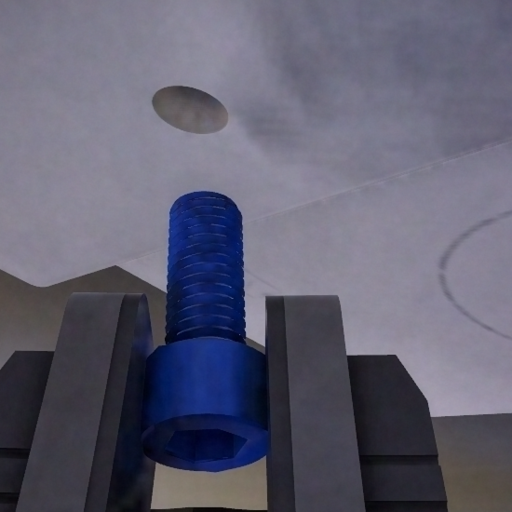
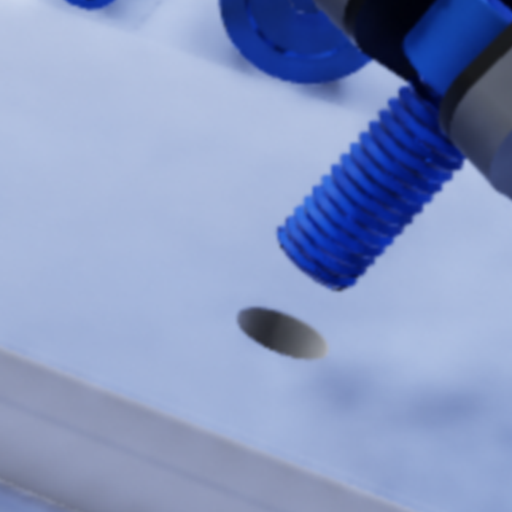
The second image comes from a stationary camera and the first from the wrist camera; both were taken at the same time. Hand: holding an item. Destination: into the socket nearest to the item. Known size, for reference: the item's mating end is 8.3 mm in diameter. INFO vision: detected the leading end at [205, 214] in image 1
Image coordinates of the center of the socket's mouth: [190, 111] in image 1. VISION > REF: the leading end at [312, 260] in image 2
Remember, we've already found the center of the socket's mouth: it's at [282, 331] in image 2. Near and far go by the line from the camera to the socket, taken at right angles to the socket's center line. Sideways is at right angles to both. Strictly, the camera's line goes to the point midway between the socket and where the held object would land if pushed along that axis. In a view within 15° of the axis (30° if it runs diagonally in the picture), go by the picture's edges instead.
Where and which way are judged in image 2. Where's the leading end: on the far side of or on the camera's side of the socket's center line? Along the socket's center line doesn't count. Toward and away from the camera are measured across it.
Camera's side

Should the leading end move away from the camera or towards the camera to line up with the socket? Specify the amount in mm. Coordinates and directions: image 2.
6 mm away

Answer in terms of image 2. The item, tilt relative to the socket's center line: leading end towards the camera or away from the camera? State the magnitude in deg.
2° away

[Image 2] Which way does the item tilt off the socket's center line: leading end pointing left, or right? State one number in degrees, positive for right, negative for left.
-18

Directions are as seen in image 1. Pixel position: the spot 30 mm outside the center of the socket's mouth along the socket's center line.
[116, 351]

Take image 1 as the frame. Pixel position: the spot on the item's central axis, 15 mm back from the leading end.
[206, 324]

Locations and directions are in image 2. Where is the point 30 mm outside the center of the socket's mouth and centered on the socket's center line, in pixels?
[397, 45]

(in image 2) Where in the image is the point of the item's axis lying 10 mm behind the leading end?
[384, 180]

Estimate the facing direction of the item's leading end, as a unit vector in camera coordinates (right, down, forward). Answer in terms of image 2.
[-0.51, 0.73, 0.46]

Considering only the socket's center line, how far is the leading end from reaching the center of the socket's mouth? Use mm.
10 mm

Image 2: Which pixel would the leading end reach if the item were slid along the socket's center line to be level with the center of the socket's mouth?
[272, 357]

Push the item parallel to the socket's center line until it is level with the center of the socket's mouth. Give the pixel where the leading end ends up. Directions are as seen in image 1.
[226, 139]
